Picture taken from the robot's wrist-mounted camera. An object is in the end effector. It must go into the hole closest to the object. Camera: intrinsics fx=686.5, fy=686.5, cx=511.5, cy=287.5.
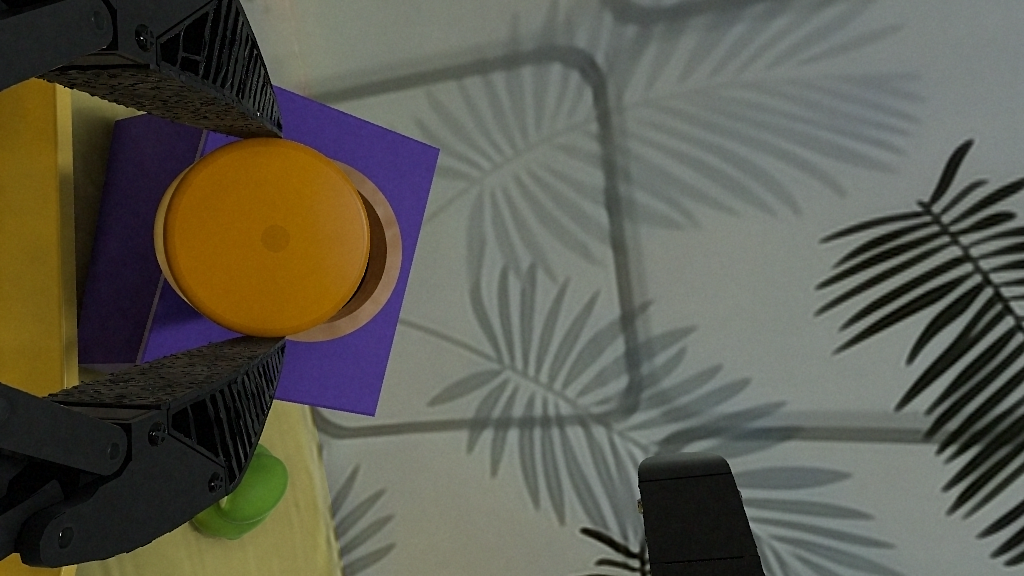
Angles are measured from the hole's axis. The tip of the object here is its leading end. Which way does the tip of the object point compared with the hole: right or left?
Left

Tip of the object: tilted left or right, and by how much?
Left by 2°

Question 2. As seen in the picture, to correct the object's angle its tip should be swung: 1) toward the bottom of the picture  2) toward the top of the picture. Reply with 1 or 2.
1

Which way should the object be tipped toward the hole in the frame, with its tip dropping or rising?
dropping

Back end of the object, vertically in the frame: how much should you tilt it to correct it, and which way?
4°, up

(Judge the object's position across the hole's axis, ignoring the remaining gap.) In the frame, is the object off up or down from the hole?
up

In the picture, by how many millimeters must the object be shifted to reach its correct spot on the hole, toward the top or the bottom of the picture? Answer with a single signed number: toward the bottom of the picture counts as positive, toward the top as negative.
+1 mm

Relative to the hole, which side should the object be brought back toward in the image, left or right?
Right
